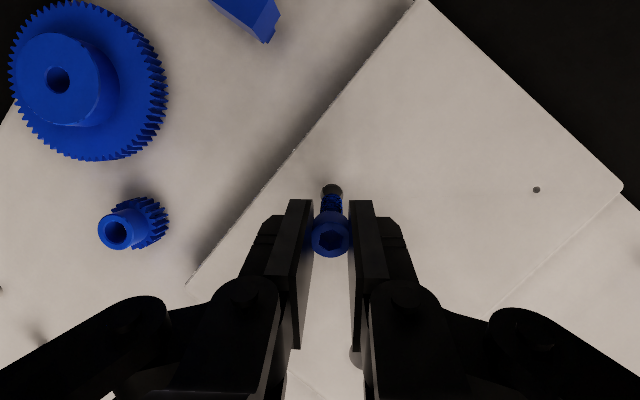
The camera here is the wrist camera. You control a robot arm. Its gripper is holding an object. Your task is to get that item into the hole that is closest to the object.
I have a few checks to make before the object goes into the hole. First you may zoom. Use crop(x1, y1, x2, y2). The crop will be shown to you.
crop(300, 140, 400, 240)
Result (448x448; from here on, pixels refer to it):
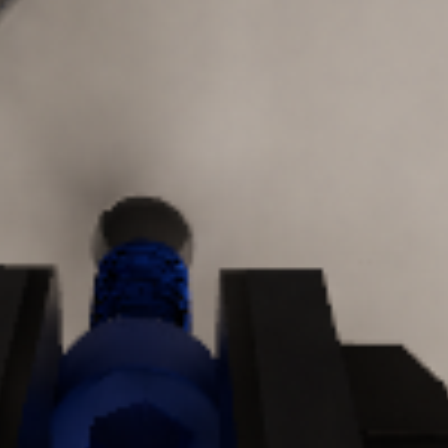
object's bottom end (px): (141, 281)
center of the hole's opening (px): (141, 246)
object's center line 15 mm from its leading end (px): (139, 361)
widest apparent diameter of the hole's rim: 101 px
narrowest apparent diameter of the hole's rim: 98 px
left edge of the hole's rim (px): (91, 246)
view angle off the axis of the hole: 10 degrees

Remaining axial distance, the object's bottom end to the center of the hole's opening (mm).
Hard to tell when looking along the axis: probably 0 to 12 mm. A side view would settle it.
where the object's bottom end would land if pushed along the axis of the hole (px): (143, 268)
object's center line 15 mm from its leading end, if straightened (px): (136, 320)

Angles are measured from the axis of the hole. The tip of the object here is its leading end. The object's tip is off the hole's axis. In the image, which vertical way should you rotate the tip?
Down

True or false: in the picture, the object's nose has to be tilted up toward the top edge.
False

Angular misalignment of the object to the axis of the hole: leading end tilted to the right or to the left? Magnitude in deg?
1 degree left

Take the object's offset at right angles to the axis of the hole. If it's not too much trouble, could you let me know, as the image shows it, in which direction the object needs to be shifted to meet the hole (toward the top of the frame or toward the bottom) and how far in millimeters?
Toward the top of the frame, 2.0 mm

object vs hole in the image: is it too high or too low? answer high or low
low
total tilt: 13 degrees
